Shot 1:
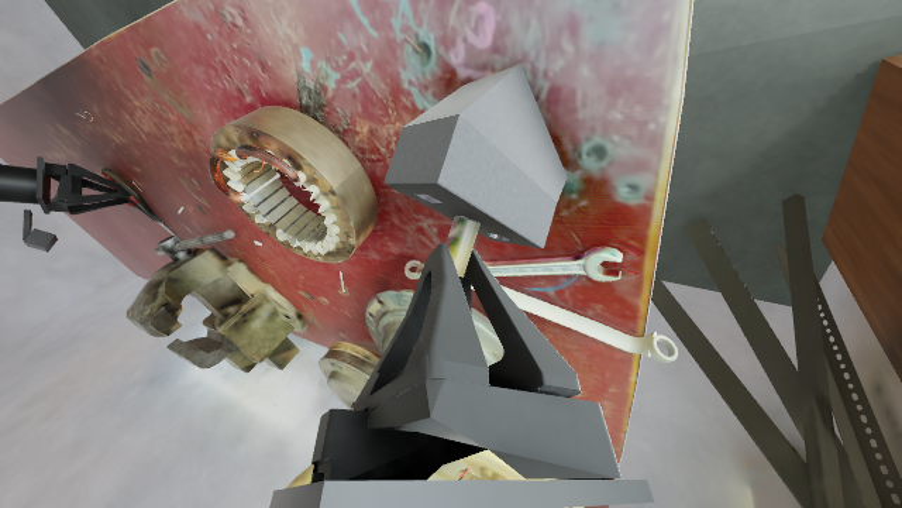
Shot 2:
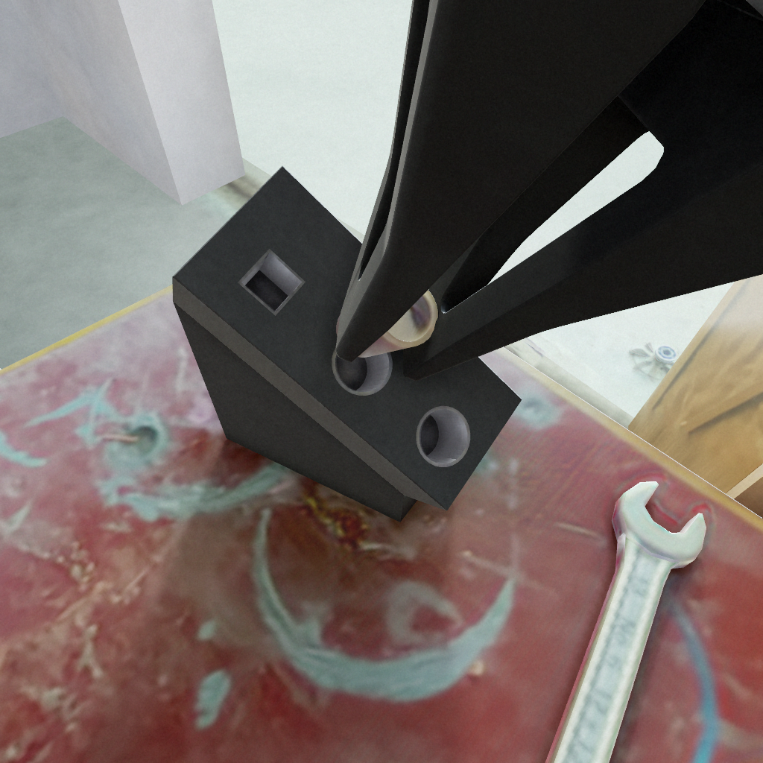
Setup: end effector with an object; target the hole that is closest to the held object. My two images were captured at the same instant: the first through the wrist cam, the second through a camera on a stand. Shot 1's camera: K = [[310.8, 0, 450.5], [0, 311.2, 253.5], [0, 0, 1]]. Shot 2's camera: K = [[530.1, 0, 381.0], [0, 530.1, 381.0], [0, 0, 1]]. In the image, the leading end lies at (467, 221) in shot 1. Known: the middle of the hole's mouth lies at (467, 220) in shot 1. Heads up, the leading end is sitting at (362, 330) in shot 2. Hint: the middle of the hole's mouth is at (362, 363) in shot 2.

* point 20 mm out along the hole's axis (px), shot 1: (456, 256)
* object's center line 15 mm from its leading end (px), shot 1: (457, 250)
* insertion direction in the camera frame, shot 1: [0.30, -0.95, 0.08]
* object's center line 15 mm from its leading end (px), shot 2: (385, 321)
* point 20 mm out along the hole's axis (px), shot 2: (394, 355)
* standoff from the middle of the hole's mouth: 2.2 mm
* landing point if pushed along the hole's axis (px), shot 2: (359, 331)
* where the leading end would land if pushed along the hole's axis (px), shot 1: (468, 217)
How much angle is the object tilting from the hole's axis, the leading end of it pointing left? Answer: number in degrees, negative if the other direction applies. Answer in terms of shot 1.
0
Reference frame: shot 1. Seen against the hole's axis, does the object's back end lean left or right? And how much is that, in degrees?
0 degrees
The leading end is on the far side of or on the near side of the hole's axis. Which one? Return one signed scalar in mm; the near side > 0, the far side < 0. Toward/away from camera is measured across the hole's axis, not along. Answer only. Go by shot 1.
7.8
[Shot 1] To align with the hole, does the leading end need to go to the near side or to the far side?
far side
